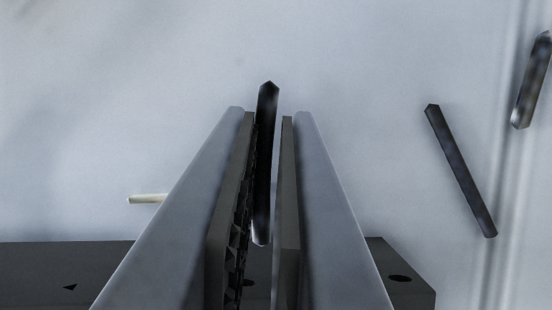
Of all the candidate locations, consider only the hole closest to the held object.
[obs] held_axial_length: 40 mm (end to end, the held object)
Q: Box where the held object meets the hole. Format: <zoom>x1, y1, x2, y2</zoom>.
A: <zoom>130, 70, 370, 310</zoom>
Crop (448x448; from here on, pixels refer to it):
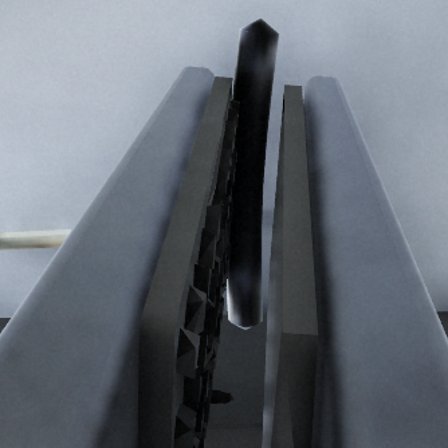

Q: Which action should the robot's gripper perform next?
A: Swing the held object's tail end 10° farther from the camera, pivoting on its leading end. Move the held object 4.1 mm left. Then slide it straight in.
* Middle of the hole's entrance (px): [210, 396]
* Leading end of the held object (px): [244, 329]
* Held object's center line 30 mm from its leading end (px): [254, 104]
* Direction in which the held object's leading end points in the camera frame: [-0.05, 0.94, 0.34]
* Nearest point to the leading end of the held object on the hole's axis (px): [212, 329]
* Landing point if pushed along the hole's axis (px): [242, 396]
